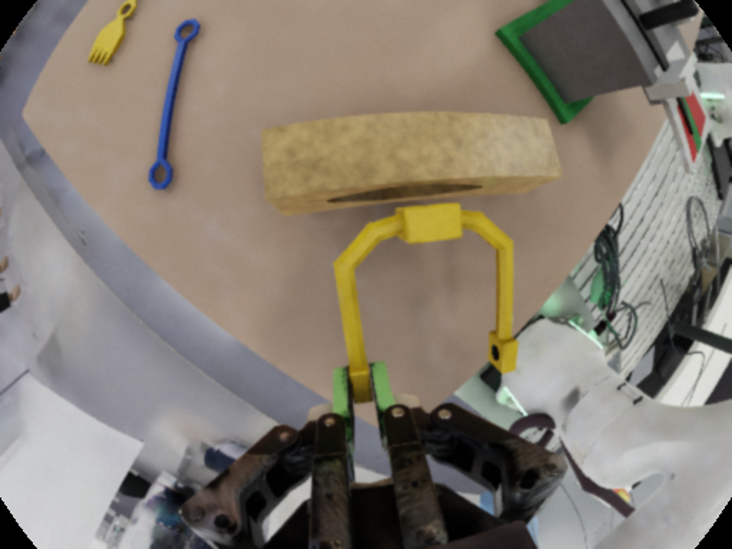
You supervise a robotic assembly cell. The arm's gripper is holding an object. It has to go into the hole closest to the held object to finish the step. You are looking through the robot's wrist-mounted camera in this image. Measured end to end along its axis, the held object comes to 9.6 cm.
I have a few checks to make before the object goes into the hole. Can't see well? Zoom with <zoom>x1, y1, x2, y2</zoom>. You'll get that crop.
<zoom>250, 150, 580, 480</zoom>
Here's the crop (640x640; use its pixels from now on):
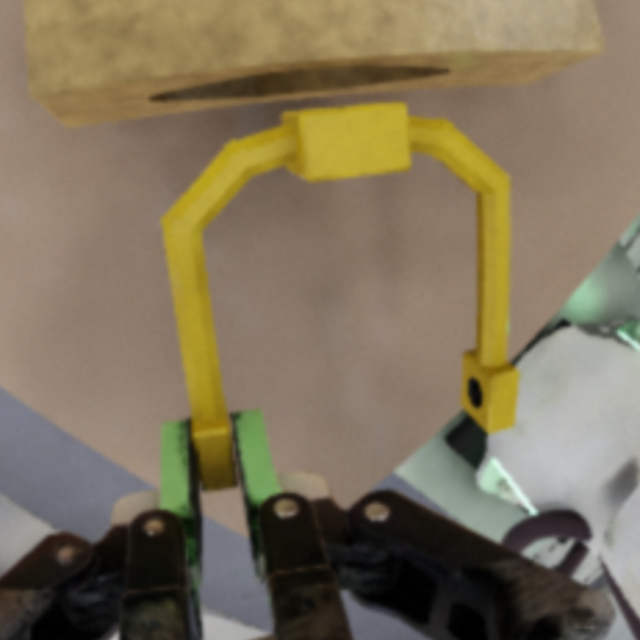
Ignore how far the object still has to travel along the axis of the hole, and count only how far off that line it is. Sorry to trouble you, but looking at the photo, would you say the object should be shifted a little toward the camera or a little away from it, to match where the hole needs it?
away
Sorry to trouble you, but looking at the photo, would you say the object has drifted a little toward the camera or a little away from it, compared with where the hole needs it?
toward
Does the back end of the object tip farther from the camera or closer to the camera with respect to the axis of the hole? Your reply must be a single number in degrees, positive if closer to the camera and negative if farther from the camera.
-11
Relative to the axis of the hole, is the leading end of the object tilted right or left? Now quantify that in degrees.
Right, 3°
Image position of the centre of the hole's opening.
(307, 81)
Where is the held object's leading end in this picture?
(340, 107)
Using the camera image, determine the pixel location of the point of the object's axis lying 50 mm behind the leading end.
(355, 301)
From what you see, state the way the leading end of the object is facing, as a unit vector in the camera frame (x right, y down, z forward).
[-0.12, -0.97, -0.22]
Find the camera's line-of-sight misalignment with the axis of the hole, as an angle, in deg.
76°
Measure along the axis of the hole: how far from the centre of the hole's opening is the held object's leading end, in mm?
10.5 mm
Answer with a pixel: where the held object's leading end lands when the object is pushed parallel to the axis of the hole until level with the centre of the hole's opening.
(333, 66)
